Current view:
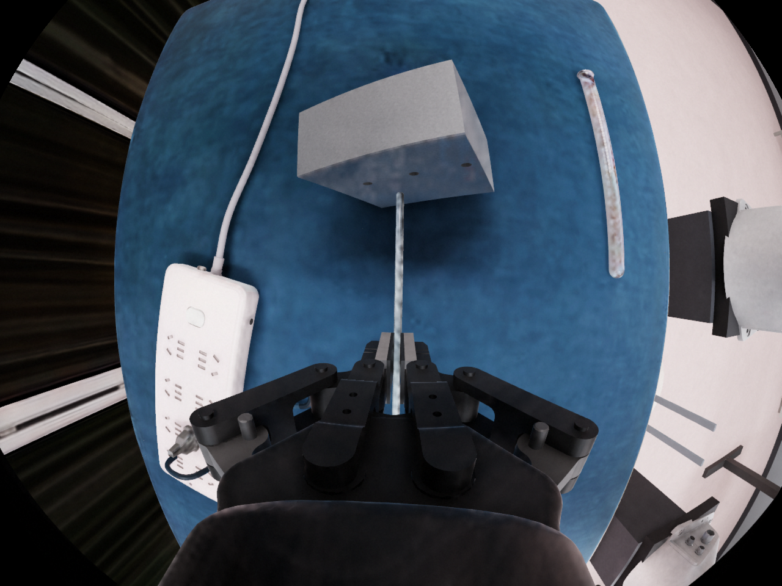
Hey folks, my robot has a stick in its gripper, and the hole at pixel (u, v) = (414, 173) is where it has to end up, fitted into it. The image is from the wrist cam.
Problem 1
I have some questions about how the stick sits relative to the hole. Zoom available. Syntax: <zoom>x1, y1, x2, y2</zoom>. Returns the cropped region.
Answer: <zoom>340, 150, 450, 260</zoom>
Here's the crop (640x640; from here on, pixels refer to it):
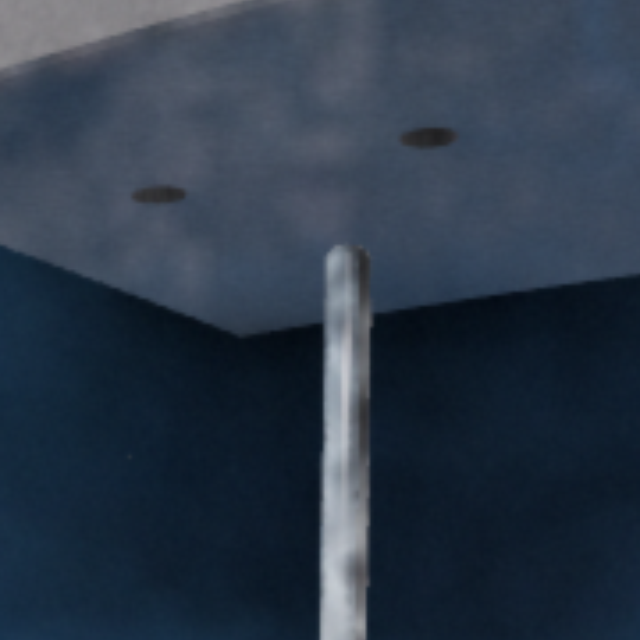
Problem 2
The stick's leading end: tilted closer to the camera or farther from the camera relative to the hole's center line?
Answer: farther
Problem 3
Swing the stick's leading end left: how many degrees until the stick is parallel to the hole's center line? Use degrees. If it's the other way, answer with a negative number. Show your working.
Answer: Leading end at (348, 248)
30 mm back along its center line: (344, 554)
If it were straight, that would be at (368, 556)
The difference has a component of 23.5 px left
At about 10.76 px/mm, that's 23.5 / 10.76 = 2.2 mm
Its rear end leans asin(2.2 / 30) = 4° that way, so its leading end points right
Answer: 4
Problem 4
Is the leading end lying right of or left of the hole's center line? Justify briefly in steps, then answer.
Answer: Leading end at (348, 248), hole at (429, 138)
Gap along the axis ≈ 7.9 mm
Pushed straight in, it lands at (343, 171)
Its miss has a component of 87.7 px left
Scale that way ≈ 10.64 px/mm
Offset = 87.7 / 10.64 = 8.2 mm
Answer: left
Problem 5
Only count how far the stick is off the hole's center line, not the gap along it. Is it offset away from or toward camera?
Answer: Away
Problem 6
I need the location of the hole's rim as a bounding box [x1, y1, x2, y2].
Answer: [399, 127, 458, 148]
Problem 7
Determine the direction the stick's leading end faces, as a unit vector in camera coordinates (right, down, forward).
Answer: [0.02, -1.00, 0.01]
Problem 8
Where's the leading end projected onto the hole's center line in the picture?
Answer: (435, 218)
